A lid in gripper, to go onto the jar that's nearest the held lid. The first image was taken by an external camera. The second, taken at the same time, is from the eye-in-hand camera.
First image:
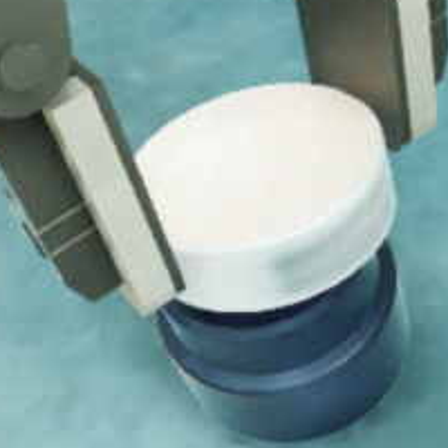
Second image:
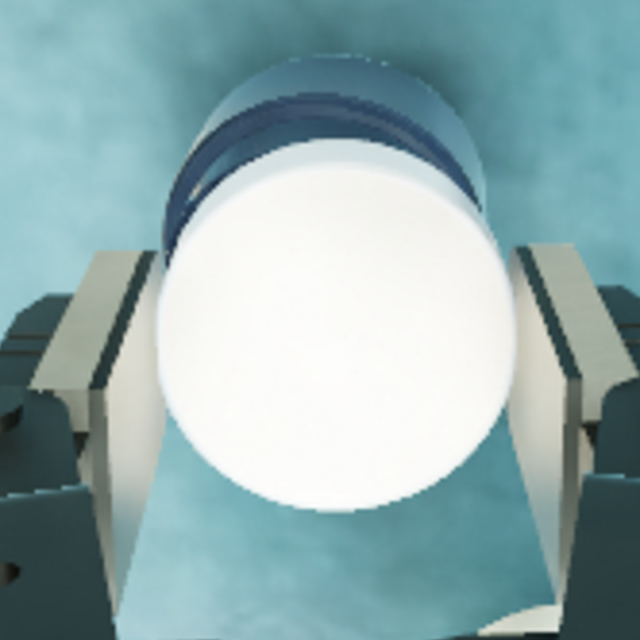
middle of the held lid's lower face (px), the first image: [266, 218]
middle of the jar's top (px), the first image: [255, 242]
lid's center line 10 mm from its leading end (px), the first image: [250, 168]
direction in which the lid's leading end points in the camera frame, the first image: [0.27, 0.74, 0.61]
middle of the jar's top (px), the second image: [313, 289]
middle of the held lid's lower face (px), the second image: [337, 305]
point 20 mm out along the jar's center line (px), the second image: [293, 371]
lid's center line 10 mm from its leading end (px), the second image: [337, 335]
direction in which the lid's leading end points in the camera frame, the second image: [-0.05, -0.18, 0.98]
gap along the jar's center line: 3.5 mm
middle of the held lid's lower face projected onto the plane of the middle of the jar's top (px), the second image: [340, 292]
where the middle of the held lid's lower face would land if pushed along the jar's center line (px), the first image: [272, 231]
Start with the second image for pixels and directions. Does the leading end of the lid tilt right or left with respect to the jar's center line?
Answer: left
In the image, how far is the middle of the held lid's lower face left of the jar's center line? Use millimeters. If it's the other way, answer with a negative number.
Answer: -3.2
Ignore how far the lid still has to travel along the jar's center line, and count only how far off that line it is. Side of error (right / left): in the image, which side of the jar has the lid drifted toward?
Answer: Right
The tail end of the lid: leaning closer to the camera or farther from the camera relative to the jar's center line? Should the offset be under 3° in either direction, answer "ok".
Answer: closer
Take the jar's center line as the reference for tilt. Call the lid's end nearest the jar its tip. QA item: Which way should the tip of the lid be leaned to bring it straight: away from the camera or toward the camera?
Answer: The tip should be leaned 9° toward the camera.
